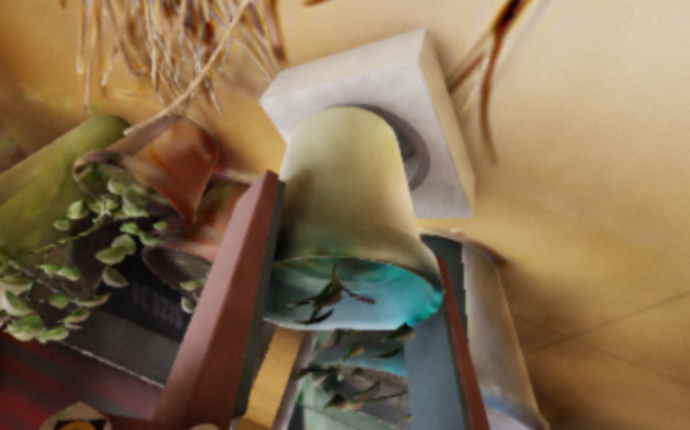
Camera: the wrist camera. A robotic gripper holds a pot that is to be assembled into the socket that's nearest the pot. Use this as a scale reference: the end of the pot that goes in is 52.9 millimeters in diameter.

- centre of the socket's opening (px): (363, 156)
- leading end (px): (343, 144)
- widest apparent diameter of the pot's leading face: 103 px
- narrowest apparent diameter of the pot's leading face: 73 px
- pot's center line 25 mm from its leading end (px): (341, 186)
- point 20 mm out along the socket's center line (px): (353, 184)
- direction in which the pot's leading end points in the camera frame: [0.04, -0.71, 0.70]
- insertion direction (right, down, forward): [0.30, -0.67, 0.68]
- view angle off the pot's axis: 45 degrees
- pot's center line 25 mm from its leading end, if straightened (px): (326, 184)
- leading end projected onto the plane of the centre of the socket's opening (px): (350, 127)

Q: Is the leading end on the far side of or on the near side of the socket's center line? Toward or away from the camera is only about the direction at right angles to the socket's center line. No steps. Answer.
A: near side

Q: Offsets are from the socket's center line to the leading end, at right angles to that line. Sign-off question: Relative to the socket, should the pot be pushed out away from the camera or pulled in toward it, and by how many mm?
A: Out away from the camera, 16 mm

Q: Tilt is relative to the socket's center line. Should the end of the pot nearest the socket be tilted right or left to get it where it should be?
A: right

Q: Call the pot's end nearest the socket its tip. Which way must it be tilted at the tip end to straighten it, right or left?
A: right

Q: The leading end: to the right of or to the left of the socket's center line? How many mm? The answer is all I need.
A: left, 11 mm

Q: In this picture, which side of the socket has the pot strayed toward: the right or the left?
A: It has strayed toward the left.
